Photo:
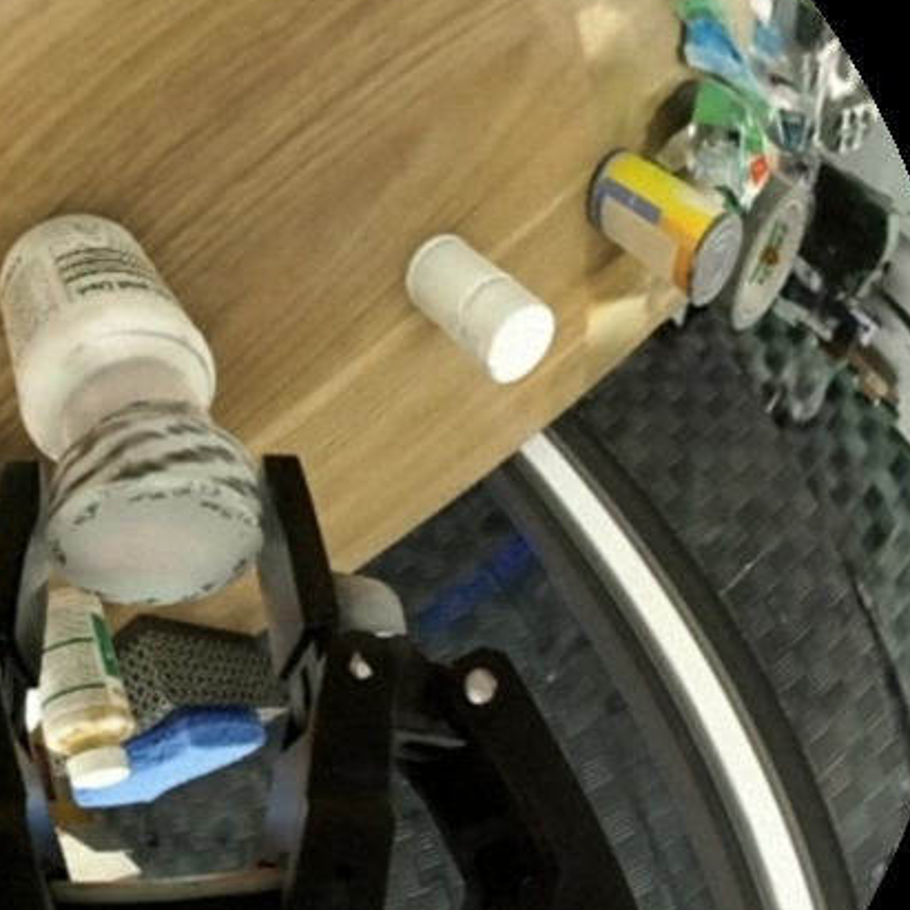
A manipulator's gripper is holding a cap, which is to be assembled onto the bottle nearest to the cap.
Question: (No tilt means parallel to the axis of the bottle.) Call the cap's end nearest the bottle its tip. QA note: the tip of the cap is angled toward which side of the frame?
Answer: Right

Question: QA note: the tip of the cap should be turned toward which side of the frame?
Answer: Left

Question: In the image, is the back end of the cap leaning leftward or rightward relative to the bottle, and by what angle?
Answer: Leftward, 14°
